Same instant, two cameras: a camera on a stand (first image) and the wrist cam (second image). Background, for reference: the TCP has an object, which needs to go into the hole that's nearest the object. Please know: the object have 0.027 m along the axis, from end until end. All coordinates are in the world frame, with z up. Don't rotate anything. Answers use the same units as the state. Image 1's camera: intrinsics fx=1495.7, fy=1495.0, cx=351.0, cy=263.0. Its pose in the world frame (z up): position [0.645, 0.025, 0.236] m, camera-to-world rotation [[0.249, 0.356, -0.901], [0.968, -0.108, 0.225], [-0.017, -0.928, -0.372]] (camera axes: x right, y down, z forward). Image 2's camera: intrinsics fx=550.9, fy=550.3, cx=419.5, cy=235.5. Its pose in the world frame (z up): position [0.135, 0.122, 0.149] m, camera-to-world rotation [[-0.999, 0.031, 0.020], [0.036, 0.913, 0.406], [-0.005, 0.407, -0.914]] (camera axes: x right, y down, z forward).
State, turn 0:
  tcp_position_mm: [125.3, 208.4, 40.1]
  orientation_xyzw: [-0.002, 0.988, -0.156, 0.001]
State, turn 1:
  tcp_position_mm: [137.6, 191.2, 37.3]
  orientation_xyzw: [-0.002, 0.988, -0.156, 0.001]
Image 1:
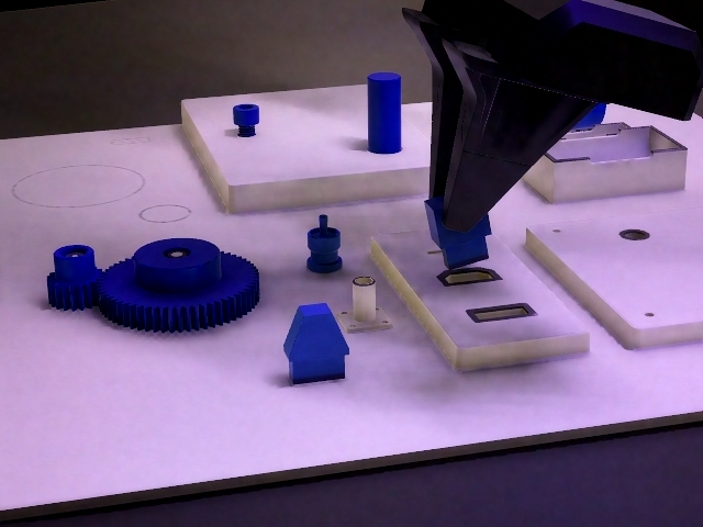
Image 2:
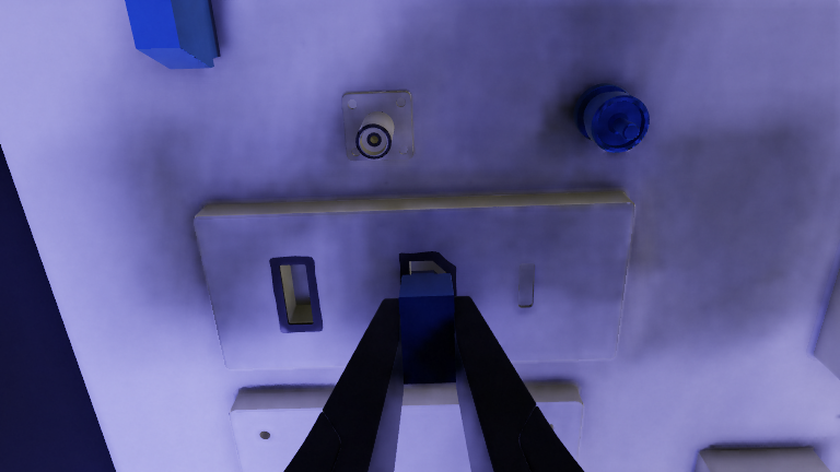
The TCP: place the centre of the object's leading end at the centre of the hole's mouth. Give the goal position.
[137.4, 192.0, 30.8]

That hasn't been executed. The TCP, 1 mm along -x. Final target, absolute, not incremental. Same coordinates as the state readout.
[136.6, 191.2, 37.3]

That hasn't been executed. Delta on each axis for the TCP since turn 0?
[12.3, -17.2, -2.8]
